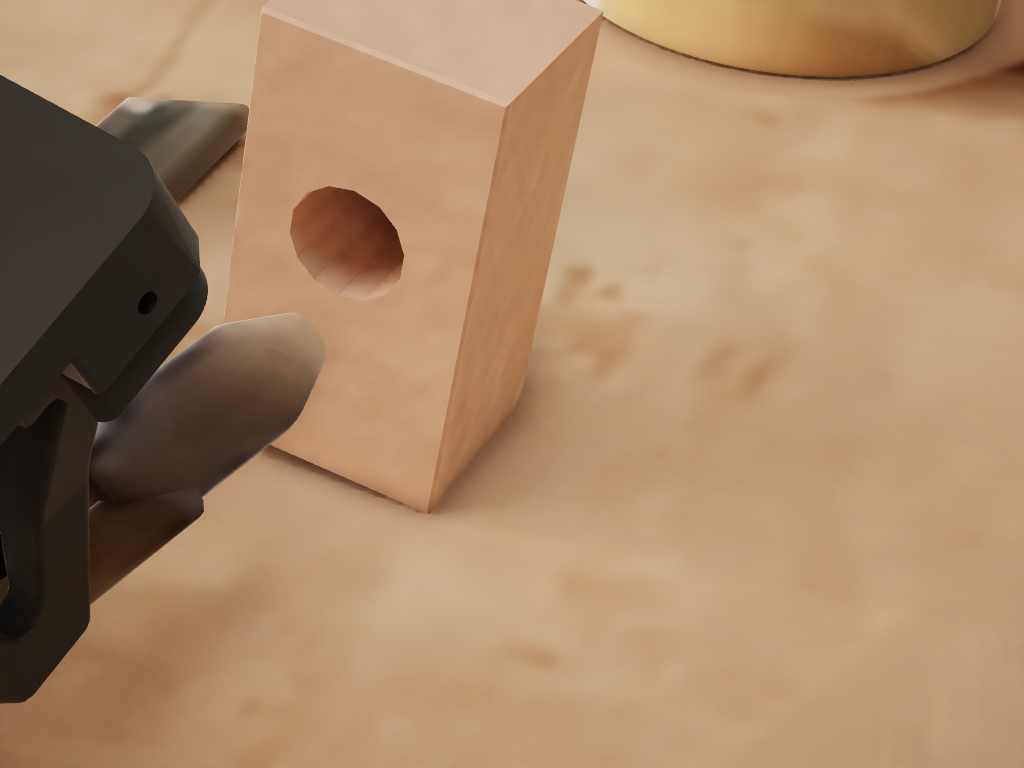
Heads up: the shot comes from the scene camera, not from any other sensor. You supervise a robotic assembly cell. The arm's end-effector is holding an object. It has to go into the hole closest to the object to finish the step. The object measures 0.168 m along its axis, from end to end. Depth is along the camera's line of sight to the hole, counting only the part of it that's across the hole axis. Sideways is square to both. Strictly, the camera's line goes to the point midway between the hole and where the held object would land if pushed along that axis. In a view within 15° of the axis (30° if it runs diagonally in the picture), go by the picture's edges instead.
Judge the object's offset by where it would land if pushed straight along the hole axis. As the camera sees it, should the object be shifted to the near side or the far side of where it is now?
the far side
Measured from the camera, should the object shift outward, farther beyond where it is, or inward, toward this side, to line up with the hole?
Outward
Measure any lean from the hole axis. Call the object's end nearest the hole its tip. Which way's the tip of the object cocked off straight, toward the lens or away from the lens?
Toward
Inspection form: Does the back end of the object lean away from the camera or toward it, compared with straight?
The back end leans 17° away from the camera.
